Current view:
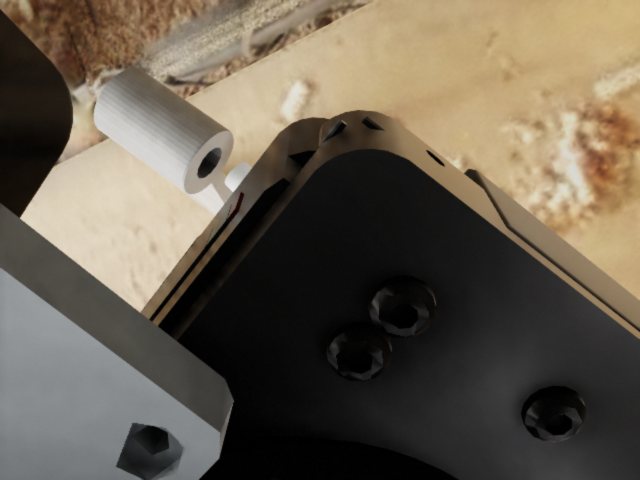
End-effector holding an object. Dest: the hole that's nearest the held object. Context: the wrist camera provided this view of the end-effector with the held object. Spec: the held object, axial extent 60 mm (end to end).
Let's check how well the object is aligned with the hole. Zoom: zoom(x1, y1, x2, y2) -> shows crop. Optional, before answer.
zoom(170, 130, 270, 230)
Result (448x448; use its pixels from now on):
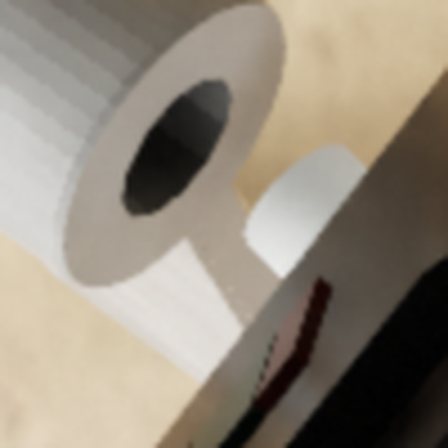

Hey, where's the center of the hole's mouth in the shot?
[177, 148]

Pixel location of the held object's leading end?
[296, 195]

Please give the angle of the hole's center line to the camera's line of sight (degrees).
67

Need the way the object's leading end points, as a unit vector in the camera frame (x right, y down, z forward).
[-0.69, -0.69, 0.21]

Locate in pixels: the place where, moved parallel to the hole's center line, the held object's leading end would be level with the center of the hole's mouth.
[221, 142]

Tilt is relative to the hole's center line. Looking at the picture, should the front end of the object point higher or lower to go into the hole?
lower

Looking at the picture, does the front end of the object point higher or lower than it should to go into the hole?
higher

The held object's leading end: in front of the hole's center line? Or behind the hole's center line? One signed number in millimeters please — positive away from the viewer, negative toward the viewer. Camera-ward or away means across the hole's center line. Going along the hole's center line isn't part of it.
+5
